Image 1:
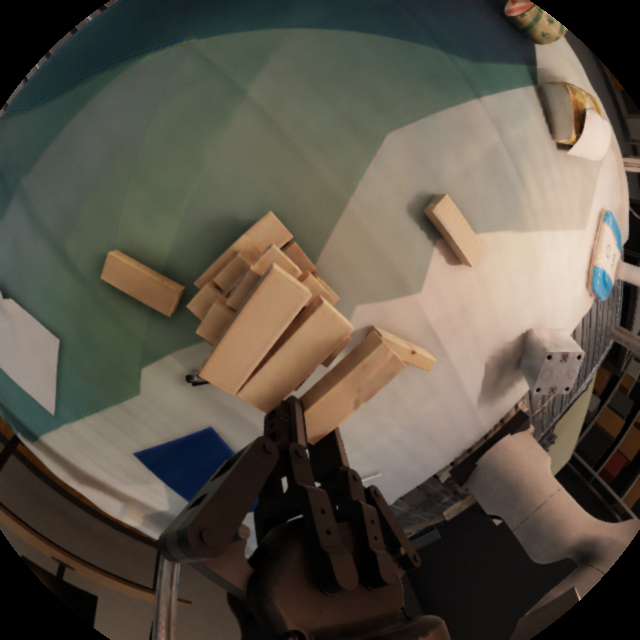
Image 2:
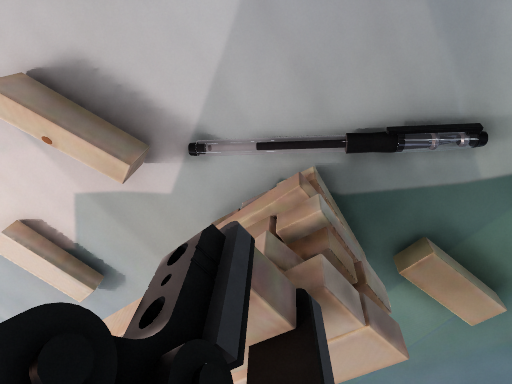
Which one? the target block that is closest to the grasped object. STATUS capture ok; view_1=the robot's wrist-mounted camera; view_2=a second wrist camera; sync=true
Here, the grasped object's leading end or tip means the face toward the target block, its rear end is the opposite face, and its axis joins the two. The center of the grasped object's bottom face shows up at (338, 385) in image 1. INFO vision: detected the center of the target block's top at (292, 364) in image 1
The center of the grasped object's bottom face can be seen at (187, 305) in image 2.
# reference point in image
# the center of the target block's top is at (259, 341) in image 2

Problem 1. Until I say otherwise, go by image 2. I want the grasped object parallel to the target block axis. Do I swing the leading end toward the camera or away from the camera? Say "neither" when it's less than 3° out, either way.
neither

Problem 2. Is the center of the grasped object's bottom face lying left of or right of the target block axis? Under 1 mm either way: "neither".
Left

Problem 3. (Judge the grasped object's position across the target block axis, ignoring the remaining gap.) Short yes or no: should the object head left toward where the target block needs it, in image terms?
No

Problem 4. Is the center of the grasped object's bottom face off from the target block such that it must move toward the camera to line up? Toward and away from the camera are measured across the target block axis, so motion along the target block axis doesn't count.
No

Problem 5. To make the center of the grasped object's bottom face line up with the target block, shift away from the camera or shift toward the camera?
Away

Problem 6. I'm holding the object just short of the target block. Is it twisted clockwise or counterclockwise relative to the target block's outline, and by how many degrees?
Clockwise, 2 degrees.

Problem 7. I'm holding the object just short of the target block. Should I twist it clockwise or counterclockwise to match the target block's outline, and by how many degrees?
Counterclockwise, 2 degrees.

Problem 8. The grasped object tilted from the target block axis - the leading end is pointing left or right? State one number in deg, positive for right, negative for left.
0

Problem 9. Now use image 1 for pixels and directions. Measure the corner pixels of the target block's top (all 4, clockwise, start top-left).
(323, 300), (356, 329), (268, 415), (234, 395)

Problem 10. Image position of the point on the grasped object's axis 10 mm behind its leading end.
(343, 395)

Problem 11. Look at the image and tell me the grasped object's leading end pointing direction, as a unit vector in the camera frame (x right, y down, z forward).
[-0.19, -0.37, 0.91]

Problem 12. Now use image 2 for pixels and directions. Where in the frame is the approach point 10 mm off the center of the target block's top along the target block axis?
(256, 369)

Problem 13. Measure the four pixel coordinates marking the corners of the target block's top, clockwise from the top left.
(170, 353), (325, 283), (368, 327), (213, 381)

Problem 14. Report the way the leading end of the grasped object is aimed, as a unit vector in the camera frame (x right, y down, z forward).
[0.10, -0.52, 0.85]

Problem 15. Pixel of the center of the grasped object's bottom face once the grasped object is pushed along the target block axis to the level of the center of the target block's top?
(188, 303)

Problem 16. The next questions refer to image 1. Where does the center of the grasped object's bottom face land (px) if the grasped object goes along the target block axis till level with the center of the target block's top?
(338, 384)
